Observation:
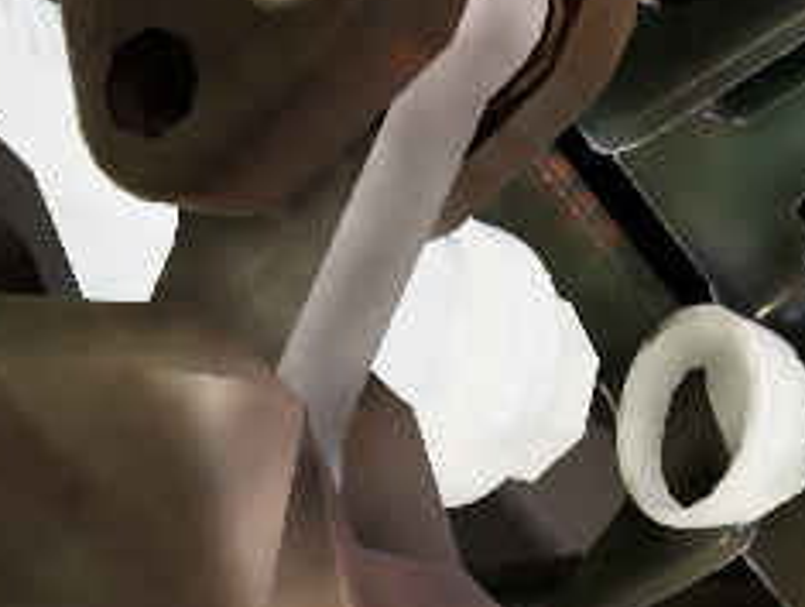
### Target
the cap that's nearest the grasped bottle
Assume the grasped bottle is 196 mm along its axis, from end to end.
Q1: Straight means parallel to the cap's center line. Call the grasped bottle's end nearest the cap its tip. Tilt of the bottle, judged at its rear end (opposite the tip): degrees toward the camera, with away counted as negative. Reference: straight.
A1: 13°
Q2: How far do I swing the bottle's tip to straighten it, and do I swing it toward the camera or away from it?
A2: 13°, toward the camera
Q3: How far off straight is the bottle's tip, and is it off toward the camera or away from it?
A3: 13°, away from the camera
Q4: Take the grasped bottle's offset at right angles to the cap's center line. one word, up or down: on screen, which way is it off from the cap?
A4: down
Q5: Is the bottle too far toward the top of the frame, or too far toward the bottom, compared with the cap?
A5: Too far toward the bottom
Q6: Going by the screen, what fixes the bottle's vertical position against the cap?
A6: Bring it higher
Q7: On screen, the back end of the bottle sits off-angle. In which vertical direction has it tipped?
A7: Up
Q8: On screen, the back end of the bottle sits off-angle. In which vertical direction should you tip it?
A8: Down
